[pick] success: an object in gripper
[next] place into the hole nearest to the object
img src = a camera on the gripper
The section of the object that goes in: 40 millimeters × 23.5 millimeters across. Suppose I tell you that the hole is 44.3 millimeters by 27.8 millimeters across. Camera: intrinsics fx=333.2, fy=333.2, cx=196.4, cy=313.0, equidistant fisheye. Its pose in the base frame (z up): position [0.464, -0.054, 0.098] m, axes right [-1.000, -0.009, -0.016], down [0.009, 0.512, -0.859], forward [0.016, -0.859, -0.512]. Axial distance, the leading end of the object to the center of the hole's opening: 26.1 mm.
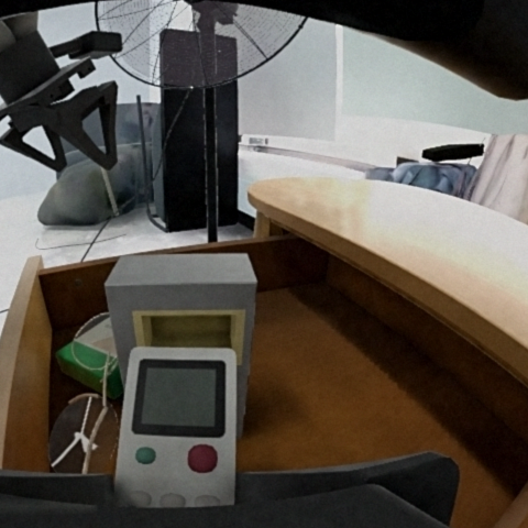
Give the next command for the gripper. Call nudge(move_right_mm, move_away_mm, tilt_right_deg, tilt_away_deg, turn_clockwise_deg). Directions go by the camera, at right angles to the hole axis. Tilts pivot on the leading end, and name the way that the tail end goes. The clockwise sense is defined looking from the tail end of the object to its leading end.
nudge(1.3, 7.9, 0, -27, 1)

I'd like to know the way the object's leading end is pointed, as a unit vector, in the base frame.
[-0.04, -0.89, 0.45]

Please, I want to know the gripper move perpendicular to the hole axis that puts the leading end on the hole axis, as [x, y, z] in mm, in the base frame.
[-0.7, 0.0, -8.0]

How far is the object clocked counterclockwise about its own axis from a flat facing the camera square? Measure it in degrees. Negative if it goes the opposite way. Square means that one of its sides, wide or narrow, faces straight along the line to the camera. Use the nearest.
6

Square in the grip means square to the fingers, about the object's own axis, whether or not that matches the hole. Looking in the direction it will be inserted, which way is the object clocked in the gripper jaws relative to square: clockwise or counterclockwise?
Counterclockwise

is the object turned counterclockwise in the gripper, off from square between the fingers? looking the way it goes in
yes

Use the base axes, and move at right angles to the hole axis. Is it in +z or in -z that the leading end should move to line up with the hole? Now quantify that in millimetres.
-z, 8.0 mm

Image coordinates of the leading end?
[185, 360]

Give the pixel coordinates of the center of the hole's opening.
[189, 339]

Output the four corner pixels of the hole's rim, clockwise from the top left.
[141, 315], [236, 314], [233, 361], [147, 361]

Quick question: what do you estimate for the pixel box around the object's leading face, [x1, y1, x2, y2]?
[132, 346, 234, 372]

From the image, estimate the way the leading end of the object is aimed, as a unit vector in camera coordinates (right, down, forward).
[0.04, -0.84, 0.54]

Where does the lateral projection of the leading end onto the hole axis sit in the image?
[187, 375]

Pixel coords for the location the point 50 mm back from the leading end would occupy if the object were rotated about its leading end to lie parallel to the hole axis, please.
[179, 464]

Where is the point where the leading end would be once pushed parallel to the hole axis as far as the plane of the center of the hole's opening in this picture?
[187, 325]
